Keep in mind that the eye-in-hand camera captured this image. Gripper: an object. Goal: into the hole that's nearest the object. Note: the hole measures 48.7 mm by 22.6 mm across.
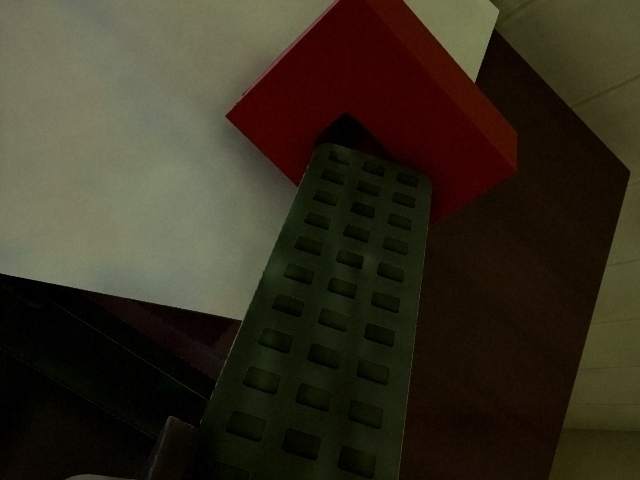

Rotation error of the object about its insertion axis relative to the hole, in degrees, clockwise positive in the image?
-30
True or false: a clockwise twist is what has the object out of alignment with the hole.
False
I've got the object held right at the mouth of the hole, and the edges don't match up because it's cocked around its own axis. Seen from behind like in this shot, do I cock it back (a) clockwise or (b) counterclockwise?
a
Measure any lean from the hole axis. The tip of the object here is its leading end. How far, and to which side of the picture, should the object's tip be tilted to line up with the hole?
3° to the right
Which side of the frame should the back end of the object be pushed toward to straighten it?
Left
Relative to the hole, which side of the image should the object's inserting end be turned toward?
Right
